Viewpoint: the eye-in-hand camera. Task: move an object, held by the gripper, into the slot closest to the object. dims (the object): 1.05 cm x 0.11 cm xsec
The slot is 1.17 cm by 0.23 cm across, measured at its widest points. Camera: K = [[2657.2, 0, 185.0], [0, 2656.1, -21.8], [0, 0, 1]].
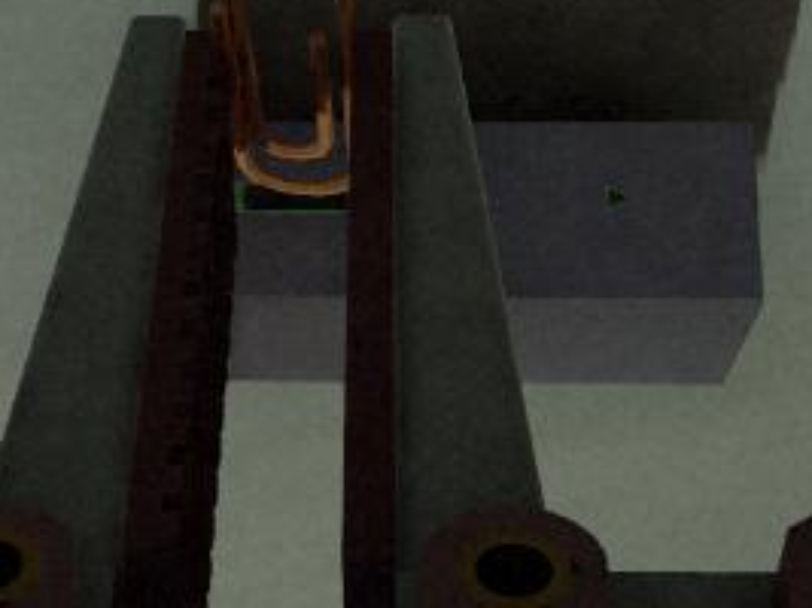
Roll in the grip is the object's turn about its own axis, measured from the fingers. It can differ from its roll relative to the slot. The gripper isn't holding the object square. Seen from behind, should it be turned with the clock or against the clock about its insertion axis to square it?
It should be turned against the clock.

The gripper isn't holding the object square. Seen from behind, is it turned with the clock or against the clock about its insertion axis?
It's turned with the clock.

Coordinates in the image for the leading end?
(302, 189)

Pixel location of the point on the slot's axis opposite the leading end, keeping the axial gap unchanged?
(307, 179)

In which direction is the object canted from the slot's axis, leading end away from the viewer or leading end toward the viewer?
toward

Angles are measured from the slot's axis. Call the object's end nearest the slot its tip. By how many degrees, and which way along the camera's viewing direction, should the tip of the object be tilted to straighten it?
4° away from the camera

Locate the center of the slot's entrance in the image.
(309, 197)

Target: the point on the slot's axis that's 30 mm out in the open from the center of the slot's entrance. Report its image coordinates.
(295, 81)

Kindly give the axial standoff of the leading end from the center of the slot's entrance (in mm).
5 mm

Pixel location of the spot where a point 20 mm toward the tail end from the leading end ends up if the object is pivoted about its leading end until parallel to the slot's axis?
(293, 112)

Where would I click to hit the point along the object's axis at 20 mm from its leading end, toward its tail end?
(291, 94)

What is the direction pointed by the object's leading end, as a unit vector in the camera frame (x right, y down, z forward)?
[0.08, 0.43, 0.90]

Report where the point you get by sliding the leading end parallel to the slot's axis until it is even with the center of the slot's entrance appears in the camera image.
(305, 207)

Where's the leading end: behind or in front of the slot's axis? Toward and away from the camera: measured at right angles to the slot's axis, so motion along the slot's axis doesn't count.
in front

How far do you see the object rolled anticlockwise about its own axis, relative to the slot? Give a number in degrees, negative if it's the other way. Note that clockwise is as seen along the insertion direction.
-6

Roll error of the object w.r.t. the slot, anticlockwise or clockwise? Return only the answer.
clockwise

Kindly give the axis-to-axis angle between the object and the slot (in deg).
4 degrees
